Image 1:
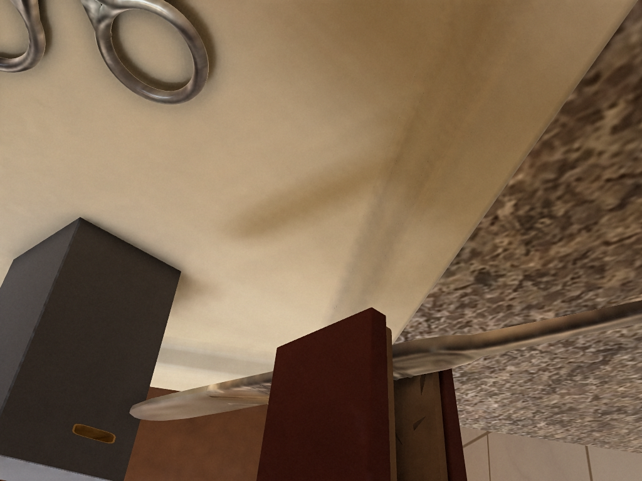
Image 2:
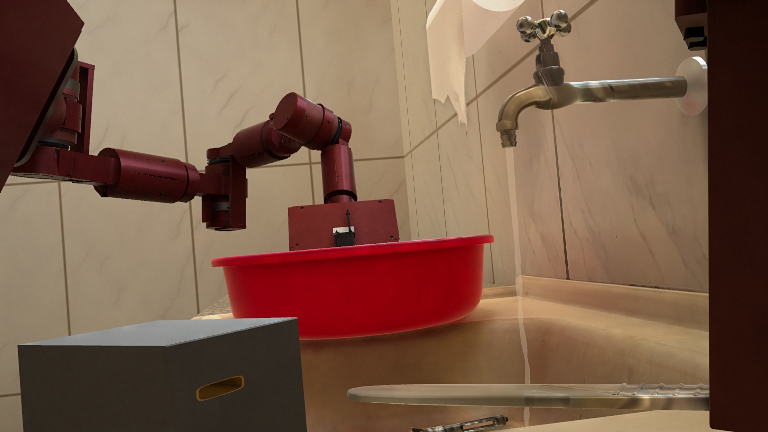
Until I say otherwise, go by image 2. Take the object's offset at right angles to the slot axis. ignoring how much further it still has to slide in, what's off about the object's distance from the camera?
it's too far
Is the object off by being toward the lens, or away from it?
Away from the lens, 5 mm.
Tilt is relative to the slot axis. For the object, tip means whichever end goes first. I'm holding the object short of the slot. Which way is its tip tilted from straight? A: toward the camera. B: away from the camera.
A
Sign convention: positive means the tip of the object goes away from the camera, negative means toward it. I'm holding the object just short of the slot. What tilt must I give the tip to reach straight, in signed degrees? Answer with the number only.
3
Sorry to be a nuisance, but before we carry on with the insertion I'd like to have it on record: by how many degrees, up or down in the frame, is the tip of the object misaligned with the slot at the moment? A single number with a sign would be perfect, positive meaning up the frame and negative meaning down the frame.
-2°
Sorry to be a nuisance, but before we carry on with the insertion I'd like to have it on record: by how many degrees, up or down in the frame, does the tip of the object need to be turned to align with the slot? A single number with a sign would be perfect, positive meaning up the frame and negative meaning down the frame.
+2°
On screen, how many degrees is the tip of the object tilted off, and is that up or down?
2°, down
